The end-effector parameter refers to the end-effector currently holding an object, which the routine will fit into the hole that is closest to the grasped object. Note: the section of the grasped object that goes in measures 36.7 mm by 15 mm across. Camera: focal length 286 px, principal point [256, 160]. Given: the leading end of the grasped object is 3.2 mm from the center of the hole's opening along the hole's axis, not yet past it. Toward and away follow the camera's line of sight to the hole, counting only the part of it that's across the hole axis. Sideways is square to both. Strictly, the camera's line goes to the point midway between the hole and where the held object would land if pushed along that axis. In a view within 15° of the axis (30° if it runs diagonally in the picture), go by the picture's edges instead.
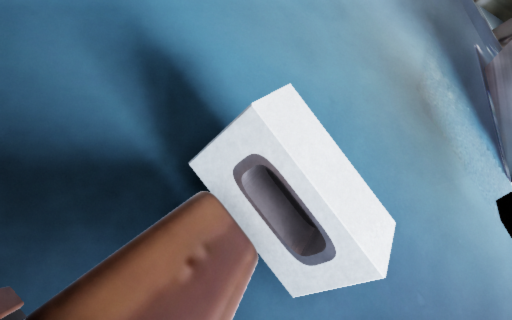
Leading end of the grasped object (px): [227, 225]
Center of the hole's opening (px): [282, 212]
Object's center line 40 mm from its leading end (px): [164, 303]
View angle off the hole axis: 43°
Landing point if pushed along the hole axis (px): [231, 221]
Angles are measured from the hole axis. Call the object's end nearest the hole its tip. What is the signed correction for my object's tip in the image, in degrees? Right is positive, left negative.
4°
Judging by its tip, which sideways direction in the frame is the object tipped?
Left
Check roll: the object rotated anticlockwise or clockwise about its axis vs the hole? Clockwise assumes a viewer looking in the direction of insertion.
Clockwise
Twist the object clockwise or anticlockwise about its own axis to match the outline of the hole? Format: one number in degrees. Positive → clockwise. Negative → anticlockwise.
-2
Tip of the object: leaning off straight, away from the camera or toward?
Away
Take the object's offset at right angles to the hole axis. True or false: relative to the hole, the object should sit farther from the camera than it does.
False
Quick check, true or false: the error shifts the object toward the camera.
False
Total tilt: 12°
